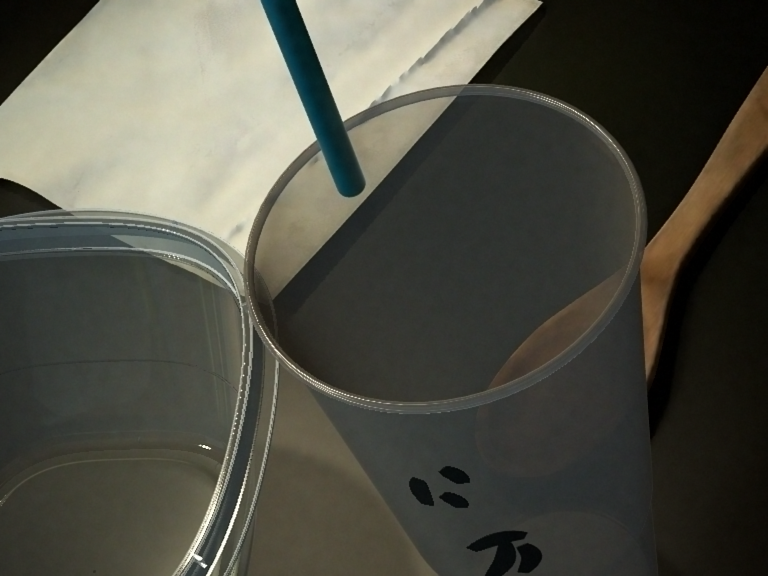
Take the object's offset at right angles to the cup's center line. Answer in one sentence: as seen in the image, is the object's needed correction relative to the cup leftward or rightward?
Its needed correction is rightward.
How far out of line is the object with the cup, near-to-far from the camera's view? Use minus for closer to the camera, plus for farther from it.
+4.5 mm
